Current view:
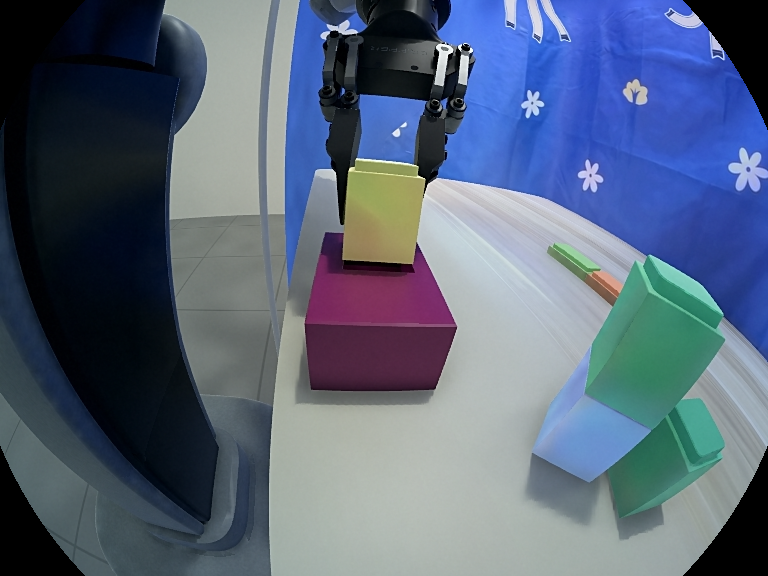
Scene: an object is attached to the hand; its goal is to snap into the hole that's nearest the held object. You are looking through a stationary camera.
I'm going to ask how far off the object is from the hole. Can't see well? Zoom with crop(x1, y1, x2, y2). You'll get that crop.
crop(280, 100, 450, 270)
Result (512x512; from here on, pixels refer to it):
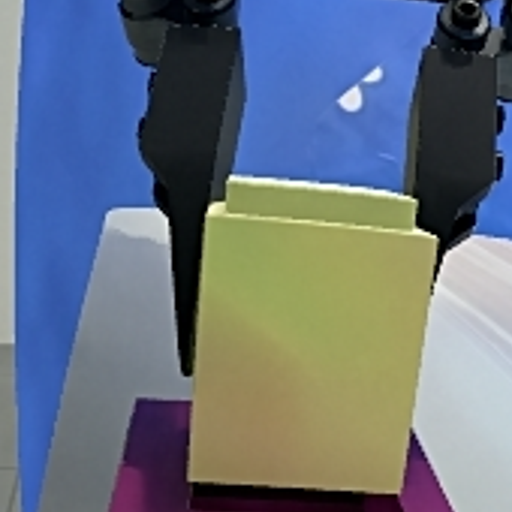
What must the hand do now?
Tilt the object's back end 4.8 degrees closer to the camera, pivoting on its bottom. Shift the object 0.7 mm right. Then guide it straight in.
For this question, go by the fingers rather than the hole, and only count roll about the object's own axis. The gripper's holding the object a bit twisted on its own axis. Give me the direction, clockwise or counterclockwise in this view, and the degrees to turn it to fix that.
Clockwise, 7.4°
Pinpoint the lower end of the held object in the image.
(288, 451)
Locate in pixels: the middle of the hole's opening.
(291, 467)
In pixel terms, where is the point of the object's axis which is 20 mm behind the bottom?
(300, 331)
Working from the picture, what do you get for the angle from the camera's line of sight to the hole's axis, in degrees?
64.7
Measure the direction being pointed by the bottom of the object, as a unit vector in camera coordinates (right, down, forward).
[-0.10, 0.89, 0.45]
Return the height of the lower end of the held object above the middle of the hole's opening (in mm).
2.8
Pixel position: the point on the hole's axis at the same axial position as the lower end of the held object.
(293, 451)
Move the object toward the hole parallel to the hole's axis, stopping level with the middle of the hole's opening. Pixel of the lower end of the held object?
(287, 467)
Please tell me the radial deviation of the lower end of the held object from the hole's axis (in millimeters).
0.7
